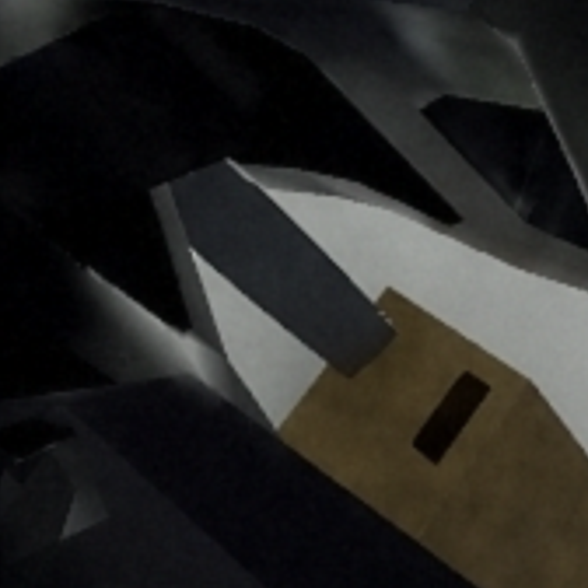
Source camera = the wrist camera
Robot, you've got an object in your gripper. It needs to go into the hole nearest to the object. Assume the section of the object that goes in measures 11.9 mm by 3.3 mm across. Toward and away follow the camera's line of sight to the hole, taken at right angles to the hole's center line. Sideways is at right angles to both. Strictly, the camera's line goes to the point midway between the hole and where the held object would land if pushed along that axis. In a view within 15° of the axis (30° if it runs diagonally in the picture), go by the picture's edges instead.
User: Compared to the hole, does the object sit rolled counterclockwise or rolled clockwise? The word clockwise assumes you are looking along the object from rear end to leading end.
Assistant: Clockwise
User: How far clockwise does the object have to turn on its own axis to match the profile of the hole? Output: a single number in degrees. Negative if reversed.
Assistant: -15
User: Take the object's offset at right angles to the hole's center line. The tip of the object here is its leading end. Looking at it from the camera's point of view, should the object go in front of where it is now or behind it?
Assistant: front
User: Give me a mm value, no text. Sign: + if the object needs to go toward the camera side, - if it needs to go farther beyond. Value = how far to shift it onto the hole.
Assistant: 7
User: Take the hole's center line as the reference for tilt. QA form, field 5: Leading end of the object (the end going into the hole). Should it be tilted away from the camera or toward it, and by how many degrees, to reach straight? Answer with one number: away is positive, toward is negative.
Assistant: 2°
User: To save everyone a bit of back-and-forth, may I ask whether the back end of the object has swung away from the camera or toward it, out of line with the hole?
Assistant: Away
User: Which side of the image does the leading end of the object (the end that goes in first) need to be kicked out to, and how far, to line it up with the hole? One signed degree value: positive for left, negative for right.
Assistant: 5°
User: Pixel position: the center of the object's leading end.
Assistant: [369, 350]
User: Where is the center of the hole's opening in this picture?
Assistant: [450, 415]
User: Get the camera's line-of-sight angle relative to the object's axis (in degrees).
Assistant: 41°
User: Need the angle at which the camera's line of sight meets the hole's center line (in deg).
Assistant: 34°
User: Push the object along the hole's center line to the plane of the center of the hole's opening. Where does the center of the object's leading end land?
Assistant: [406, 393]
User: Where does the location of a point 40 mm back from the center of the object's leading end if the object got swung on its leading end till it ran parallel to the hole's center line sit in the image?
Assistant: [229, 187]
